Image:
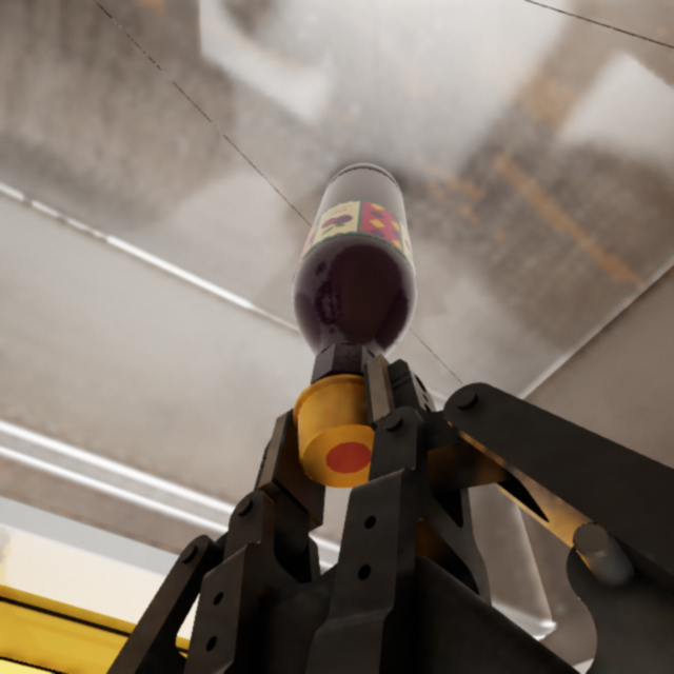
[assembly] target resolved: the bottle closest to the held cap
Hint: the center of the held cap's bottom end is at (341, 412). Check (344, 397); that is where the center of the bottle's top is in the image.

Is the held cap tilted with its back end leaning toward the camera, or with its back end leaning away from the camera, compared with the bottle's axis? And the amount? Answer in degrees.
2° toward
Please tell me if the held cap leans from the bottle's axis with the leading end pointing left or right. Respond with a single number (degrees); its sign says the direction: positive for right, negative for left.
-11
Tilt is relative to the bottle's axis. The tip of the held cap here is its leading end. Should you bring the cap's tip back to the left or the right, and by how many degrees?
The right, 11°
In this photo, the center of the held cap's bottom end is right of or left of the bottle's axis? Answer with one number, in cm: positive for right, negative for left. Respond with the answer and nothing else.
-0.04
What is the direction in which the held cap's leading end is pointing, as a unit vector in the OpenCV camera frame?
[-0.10, -0.55, 0.83]
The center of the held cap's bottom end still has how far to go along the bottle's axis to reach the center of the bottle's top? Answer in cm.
0.71 cm
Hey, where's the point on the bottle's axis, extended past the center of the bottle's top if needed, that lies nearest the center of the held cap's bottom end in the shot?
(342, 411)
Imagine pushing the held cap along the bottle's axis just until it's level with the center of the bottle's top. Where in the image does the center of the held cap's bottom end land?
(343, 398)
